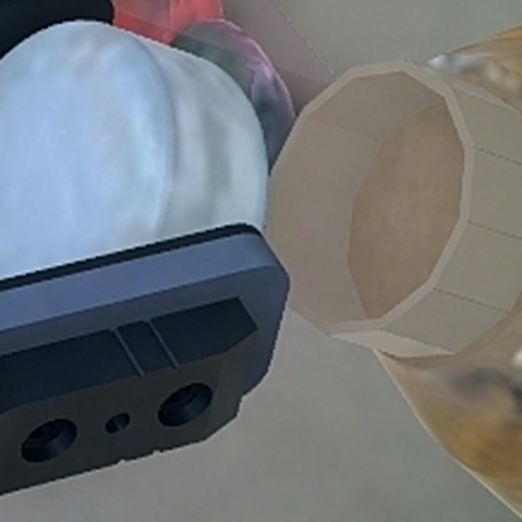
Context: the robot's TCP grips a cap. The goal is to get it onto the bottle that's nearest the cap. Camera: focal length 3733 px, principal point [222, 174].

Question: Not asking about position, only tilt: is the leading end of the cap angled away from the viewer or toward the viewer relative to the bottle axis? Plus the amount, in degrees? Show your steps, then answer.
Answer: If it were straight, the cap would be seen about 48° from end-on
It's seen about 48° from end-on
Its rear end leans 48 - 48 = 0°
Final answer: 0°
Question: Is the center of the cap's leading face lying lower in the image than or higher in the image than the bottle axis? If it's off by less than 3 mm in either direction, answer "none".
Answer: Lower
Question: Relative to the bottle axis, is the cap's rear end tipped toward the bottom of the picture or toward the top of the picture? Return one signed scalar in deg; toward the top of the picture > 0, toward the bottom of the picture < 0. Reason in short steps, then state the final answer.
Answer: Leading end at [148, 220]
10 mm back along its center line: [85, 200]
If it were straight, that would be at [85, 201]
The difference has a component of 1.3 px toward the top of the picture
At about 8.94 px/mm, that's 1.3 / 8.94 = 0.1 mm
Its rear end leans asin(0.1 / 10) = 1° that way, so its leading end points toward the bottom of the picture
Final answer: 1
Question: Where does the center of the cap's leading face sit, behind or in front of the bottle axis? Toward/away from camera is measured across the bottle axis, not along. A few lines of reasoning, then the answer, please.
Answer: Leading end at [148, 220], bottle at [365, 196]
Gap along the axis ≈ 24.3 mm
Pushed straight on, it lands at [295, 263]
Its miss has a component of 47.2 px away from the viewer
Scale that way ≈ 6.01 px/mm
Offset = 47.2 / 6.01 = 7.9 mm
Final answer: Behind
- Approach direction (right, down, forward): [0.70, 0.22, 0.68]
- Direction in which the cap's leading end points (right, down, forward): [0.70, 0.23, 0.67]
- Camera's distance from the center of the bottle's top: 43.5 cm
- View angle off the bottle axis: 45°
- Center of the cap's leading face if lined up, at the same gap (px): [219, 149]
